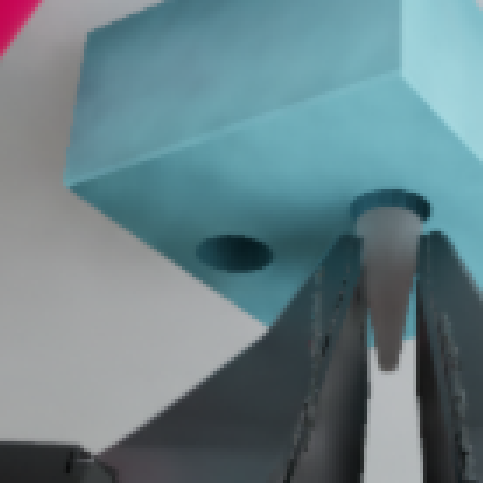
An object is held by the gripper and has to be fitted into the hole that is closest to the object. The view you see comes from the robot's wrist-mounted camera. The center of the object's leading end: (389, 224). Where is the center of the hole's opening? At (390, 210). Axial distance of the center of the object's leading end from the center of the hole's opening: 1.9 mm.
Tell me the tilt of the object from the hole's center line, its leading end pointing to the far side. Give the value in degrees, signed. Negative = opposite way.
3

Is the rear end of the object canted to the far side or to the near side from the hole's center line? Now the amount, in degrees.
Near side, 3°

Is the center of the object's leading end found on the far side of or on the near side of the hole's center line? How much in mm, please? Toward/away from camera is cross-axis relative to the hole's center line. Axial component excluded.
0.0 mm
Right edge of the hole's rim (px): (432, 210)
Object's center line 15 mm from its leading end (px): (389, 336)
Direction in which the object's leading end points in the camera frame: [-0.02, -0.79, 0.62]
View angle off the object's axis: 58°
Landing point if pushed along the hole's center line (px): (389, 210)
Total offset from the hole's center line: 0.1 mm
